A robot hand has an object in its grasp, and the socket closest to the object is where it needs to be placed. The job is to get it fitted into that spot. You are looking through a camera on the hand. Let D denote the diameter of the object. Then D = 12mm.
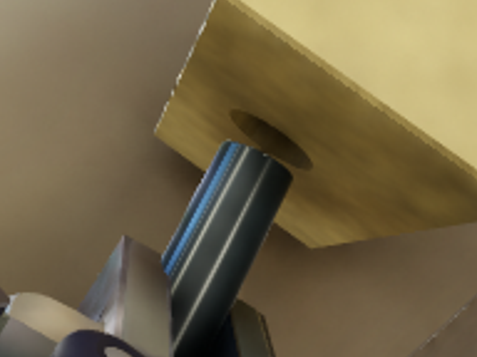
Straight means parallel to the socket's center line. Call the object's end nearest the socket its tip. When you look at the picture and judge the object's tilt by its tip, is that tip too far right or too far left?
The tip is too far left.
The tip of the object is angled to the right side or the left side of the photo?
It is angled to the left side.
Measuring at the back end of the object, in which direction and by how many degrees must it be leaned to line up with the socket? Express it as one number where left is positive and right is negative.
+8°
